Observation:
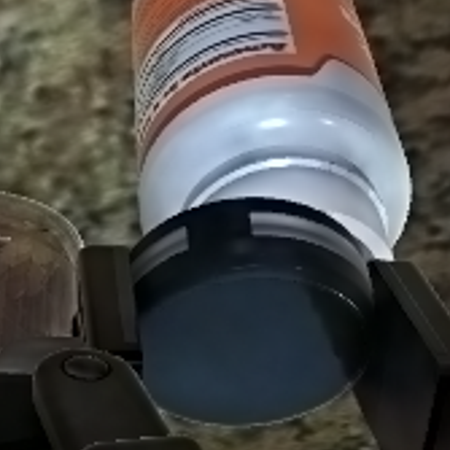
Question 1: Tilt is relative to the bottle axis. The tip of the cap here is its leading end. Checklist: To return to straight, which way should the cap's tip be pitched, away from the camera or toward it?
The tip should be pitched 7° away from the camera.

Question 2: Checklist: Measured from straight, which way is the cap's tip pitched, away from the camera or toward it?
The tip is pitched 7° toward the camera.

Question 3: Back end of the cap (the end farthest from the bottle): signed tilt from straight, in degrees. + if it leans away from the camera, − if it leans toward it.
7°

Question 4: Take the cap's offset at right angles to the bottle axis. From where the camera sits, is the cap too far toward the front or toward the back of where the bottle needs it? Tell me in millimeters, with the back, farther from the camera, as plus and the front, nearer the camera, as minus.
-13.8 mm

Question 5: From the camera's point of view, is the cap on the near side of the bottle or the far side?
The near side.

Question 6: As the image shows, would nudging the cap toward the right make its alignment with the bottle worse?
No
